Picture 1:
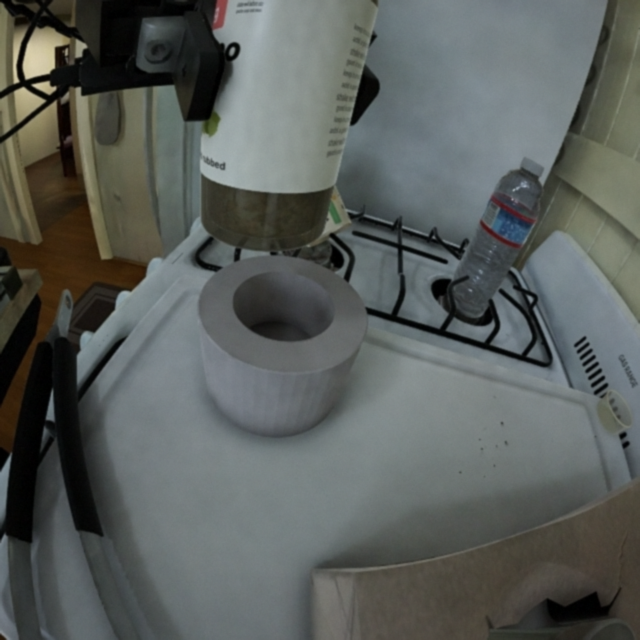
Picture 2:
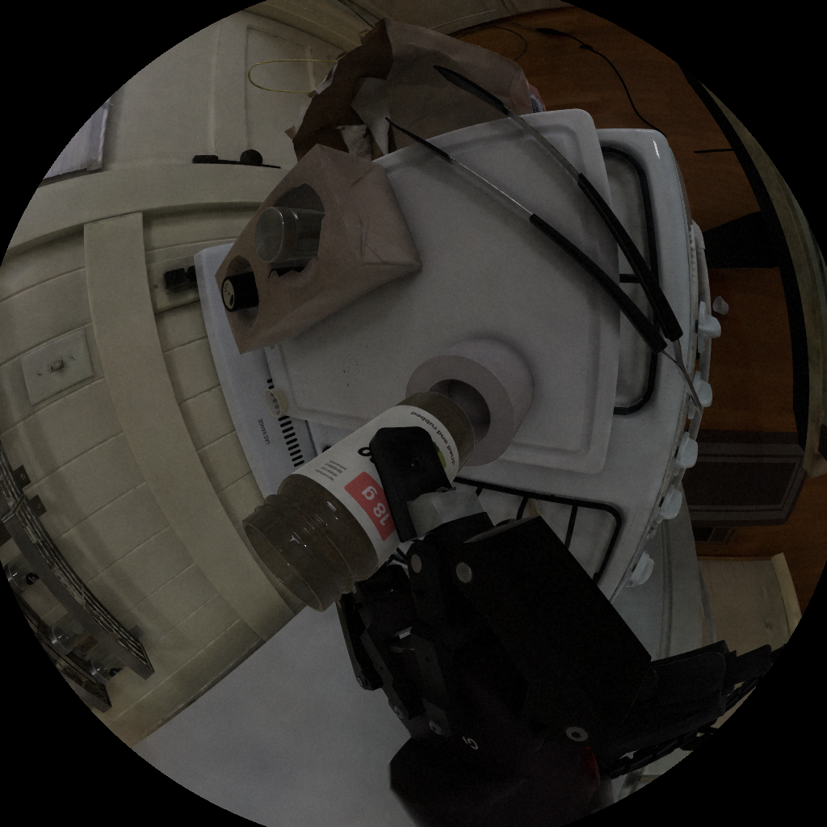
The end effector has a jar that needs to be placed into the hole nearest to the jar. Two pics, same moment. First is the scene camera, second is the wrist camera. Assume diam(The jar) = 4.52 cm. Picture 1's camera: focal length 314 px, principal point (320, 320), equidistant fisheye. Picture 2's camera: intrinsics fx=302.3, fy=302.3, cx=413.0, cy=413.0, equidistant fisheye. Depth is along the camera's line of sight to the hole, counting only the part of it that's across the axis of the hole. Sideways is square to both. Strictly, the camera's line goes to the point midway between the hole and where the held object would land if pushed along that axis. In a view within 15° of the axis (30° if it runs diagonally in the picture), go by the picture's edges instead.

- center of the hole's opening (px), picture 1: (284, 302)
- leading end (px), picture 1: (262, 222)
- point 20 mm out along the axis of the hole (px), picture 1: (290, 267)
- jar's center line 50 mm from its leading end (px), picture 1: (282, 82)
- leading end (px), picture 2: (436, 430)
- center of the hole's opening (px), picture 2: (455, 414)
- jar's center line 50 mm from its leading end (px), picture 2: (376, 485)
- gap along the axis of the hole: 44.2 mm
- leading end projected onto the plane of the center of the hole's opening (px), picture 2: (469, 400)
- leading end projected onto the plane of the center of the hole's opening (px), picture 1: (254, 310)
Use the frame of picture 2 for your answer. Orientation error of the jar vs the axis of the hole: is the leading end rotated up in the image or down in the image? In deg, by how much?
0°
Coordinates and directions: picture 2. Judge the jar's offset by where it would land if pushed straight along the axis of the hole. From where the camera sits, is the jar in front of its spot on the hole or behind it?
in front
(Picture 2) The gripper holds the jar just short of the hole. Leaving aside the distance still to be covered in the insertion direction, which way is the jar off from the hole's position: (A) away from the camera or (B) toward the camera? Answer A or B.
B
